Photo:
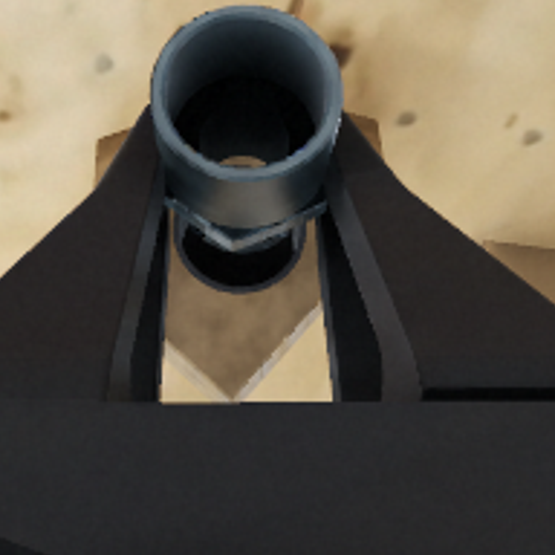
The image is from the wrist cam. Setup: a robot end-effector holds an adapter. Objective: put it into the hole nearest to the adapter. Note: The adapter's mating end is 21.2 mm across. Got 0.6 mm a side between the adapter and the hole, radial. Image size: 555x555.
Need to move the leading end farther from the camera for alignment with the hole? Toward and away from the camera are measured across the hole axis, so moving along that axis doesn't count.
yes
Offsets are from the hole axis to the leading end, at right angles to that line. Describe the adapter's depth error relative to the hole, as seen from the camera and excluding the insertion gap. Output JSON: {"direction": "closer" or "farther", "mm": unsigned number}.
{"direction": "closer", "mm": 2.7}
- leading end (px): [242, 193]
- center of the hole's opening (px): [239, 228]
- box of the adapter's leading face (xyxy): [179, 135, 304, 254]
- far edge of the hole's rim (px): [243, 171]
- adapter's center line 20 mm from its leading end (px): [243, 149]
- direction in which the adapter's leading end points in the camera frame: [0.03, 0.37, 0.93]
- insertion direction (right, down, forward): [0.02, 0.36, 0.93]
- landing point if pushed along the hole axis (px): [238, 242]
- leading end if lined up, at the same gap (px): [243, 177]
